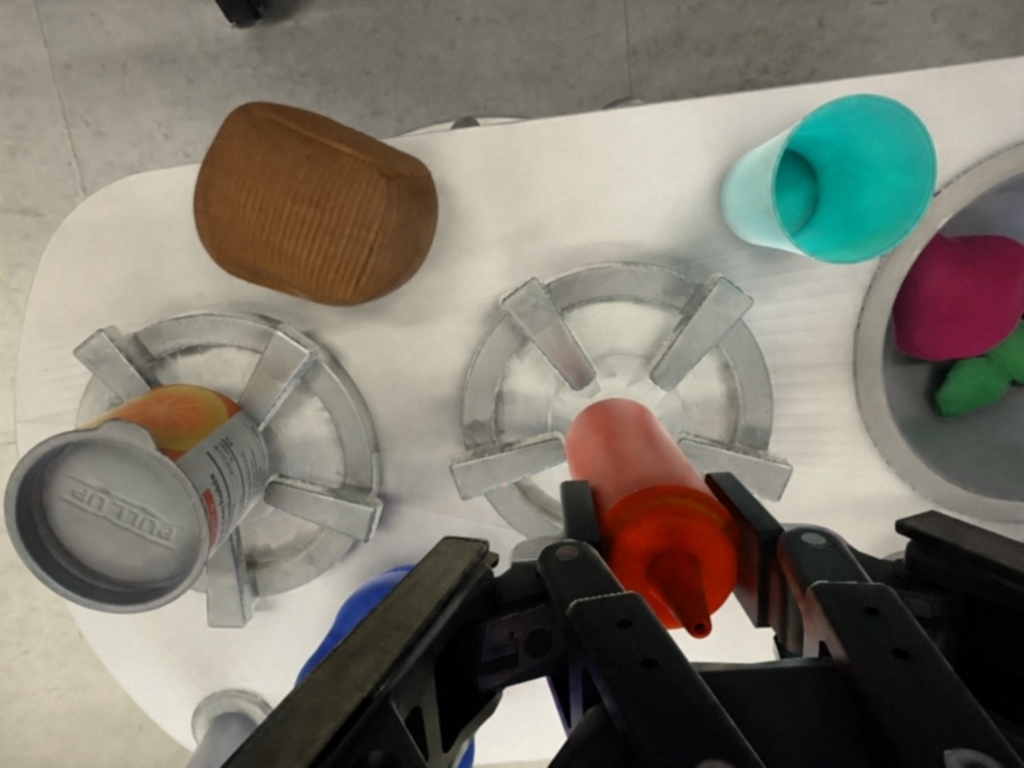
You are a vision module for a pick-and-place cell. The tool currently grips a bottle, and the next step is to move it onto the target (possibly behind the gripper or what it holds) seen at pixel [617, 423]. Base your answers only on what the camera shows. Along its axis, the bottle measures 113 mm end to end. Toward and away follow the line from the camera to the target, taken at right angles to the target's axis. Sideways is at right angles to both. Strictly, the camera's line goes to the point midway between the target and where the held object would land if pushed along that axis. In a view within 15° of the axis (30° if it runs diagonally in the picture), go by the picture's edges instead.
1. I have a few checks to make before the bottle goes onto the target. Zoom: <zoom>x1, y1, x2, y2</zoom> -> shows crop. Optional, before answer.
<zoom>360, 280, 770, 690</zoom>
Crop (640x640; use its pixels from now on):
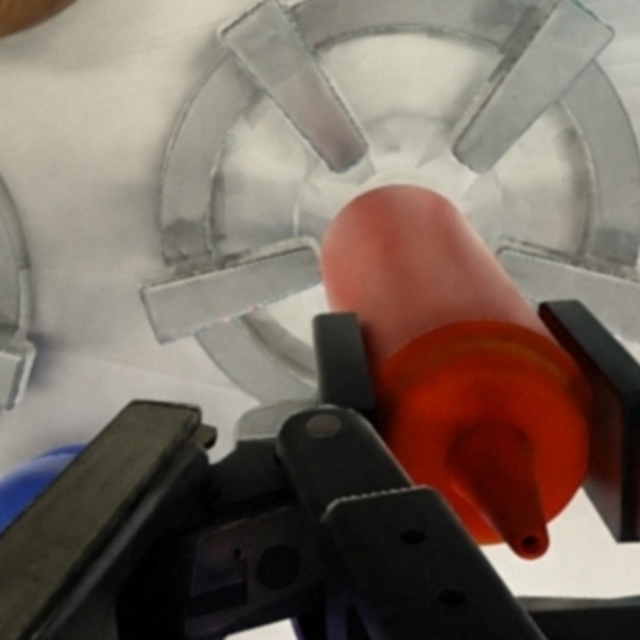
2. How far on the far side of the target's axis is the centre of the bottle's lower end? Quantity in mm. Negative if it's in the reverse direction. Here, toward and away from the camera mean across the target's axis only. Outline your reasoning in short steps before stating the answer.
Leading end at (396, 257), target at (401, 224)
Gap along the axis ≈ 35.8 mm
Pushed straight on, it lands at (378, 213)
Its miss has a component of 19.2 px towards the camera
Scale that way ≈ 3.59 px/mm
Offset = 19.2 / 3.59 = 5.3 mm
So: -5.3
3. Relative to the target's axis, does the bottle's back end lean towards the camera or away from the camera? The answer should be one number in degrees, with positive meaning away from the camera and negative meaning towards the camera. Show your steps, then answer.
Leading end at (396, 257)
50 mm back along its center line: (434, 341)
If it were straight, that would be at (434, 347)
The difference has a component of 5.0 px towards the camera
At about 5.15 px/mm, that's 5.0 / 5.15 = 1.0 mm
Its back end leans asin(1.0 / 50) = 1° that way, so its leading end points away from the camera
So: -1
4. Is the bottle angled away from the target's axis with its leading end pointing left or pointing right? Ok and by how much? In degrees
0°
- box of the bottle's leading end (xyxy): [319, 182, 474, 329]
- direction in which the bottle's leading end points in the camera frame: [0.02, -0.21, 0.98]
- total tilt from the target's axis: 1°
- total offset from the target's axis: 6.9 mm
